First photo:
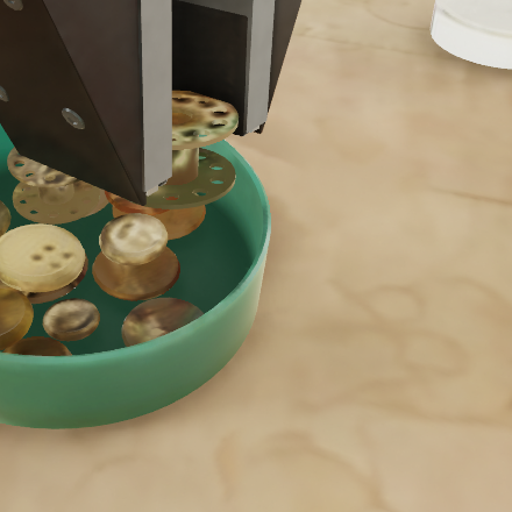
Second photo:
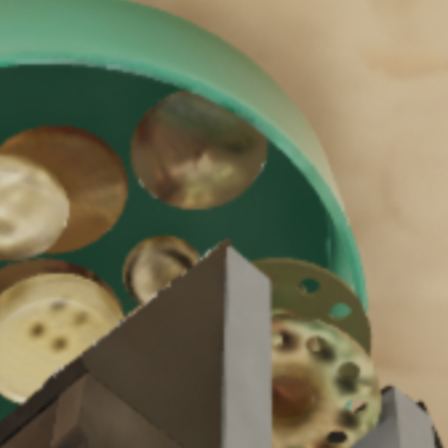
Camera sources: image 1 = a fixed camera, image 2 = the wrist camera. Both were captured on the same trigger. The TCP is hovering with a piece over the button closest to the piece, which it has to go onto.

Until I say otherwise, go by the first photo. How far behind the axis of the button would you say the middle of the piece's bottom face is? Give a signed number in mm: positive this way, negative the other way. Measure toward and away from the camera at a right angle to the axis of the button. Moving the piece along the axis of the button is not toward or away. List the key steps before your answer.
The first photo: leading end at (172, 177), button at (166, 326)
The second photo: leading end at (279, 335), button at (200, 153)
Let g be the gap along the axis, d the offset away from the first photo's camera, and s the offset to the right in the first photo
s ≈ 0.4 mm
In the first photo it looks 24.1 mm out along the axis: 0.69 g + 0.72 d = 24.1
In the second photo it looks 4.6 mm across the axis (right is positive): -0.96 d + 0.28 s = 4.6
Solving: g = 39.8 mm, d = -4.7 mm
Answer: -4.7
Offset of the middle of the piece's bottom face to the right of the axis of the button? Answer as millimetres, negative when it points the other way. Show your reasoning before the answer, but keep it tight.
Leading end at (172, 177), button at (166, 326)
Gap along the axis ≈ 39.9 mm
Pushed straight on, it lands at (168, 344)
Its miss has a component of 2.1 px to the right
Scale that way ≈ 5.1 px/mm
Offset = 2.1 / 5.1 = 0.4 mm
Answer: 0.4
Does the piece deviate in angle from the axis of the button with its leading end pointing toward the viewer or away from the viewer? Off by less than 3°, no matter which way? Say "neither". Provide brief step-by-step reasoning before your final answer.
If it were straight, the piece would be seen about 54° from end-on
It's seen about 61° from end-on
Its tail end leans 61 - 54 = 7° away from the viewer, so its leading end points toward the viewer
Answer: toward
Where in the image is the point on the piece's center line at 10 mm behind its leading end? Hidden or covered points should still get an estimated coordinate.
(172, 121)
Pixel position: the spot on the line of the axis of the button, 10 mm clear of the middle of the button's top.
(167, 290)
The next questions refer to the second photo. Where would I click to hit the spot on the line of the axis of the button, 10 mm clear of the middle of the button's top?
(208, 194)
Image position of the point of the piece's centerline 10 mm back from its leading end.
(280, 392)
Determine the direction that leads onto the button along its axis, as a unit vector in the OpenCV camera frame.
[-0.16, -0.43, 0.89]
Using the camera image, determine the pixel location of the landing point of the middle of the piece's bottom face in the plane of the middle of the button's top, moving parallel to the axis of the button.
(236, 152)
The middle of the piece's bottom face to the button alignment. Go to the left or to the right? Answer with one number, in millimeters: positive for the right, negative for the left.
-4.6
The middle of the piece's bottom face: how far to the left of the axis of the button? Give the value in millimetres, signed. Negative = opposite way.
-4.6
